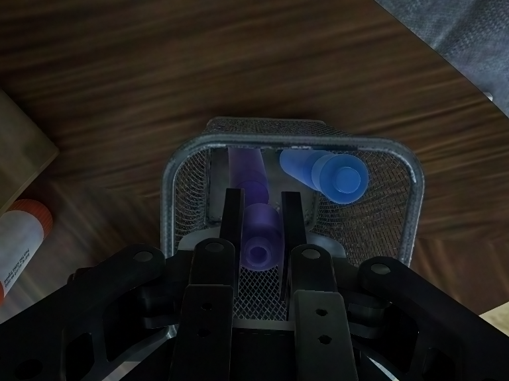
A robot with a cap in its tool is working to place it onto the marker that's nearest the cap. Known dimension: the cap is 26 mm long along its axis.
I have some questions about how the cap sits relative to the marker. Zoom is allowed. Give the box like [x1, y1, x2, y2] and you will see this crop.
[210, 180, 320, 290]
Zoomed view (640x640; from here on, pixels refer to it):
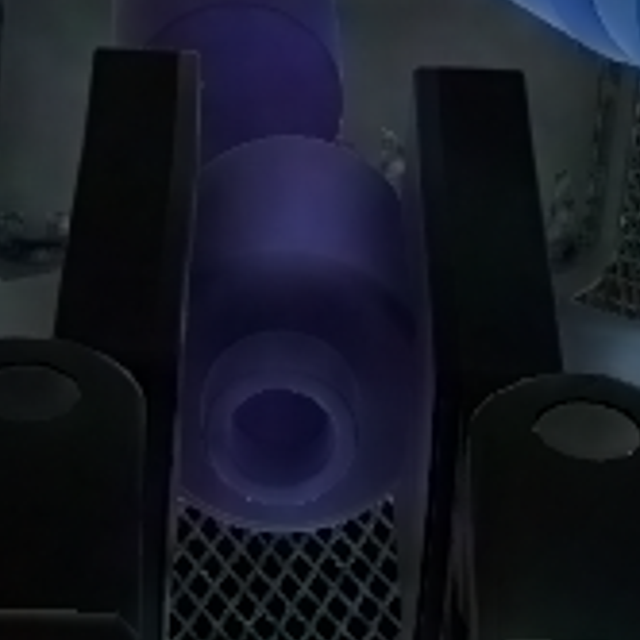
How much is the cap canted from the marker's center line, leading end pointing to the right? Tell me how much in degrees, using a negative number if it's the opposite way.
6
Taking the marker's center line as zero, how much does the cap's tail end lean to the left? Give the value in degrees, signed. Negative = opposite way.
6
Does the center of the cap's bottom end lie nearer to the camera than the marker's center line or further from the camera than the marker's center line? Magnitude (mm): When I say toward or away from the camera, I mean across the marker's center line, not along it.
1.9 mm further
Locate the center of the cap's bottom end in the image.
(290, 244)
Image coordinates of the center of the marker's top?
(233, 108)
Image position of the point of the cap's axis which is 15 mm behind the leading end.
(286, 349)
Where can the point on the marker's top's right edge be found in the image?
(343, 85)
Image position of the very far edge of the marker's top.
(254, 209)
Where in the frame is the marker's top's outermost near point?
(212, 4)
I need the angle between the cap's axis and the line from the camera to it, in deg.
25
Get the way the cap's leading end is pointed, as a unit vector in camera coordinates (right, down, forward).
[0.02, -0.36, 0.93]
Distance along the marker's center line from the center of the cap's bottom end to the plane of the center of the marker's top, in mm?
20.4 mm
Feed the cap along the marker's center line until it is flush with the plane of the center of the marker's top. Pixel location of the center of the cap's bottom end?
(265, 127)
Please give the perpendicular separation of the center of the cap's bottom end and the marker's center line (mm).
2.7
